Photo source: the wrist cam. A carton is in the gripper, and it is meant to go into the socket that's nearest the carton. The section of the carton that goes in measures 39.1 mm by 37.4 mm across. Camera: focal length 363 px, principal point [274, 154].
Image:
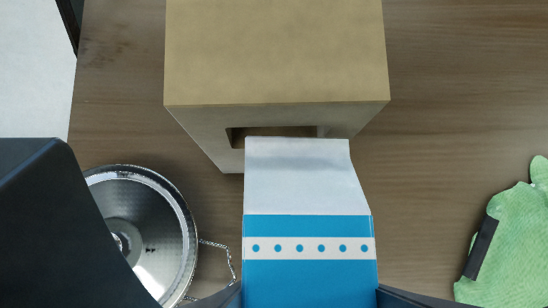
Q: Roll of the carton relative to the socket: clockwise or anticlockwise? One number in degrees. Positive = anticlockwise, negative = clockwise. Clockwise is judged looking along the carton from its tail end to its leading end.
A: -3
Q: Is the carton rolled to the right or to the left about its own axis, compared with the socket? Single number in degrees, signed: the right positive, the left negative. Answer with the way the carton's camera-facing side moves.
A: 3
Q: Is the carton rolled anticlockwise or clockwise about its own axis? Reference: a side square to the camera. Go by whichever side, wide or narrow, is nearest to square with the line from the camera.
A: Clockwise
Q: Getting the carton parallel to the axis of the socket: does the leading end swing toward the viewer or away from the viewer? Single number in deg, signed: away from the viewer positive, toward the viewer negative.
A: -5
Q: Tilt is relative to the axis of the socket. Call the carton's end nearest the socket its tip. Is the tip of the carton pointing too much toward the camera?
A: No
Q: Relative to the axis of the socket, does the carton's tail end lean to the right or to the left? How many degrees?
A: 1 deg left
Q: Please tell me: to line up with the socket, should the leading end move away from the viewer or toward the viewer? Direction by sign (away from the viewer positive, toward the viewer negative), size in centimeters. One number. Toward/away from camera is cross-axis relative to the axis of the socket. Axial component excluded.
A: 1.8
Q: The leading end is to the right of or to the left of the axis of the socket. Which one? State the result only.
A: Right
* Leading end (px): [296, 136]
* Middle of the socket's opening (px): [276, 138]
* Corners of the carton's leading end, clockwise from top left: [245, 135], [348, 135], [346, 138], [245, 137]
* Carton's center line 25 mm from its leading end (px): [298, 205]
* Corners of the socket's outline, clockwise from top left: [222, 127], [332, 125], [317, 146], [232, 148]
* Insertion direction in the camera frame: [-0.03, -0.98, 0.19]
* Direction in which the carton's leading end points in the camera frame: [-0.01, -0.96, 0.26]
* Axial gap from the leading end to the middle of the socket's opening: 0.4 cm
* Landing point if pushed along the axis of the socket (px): [296, 126]
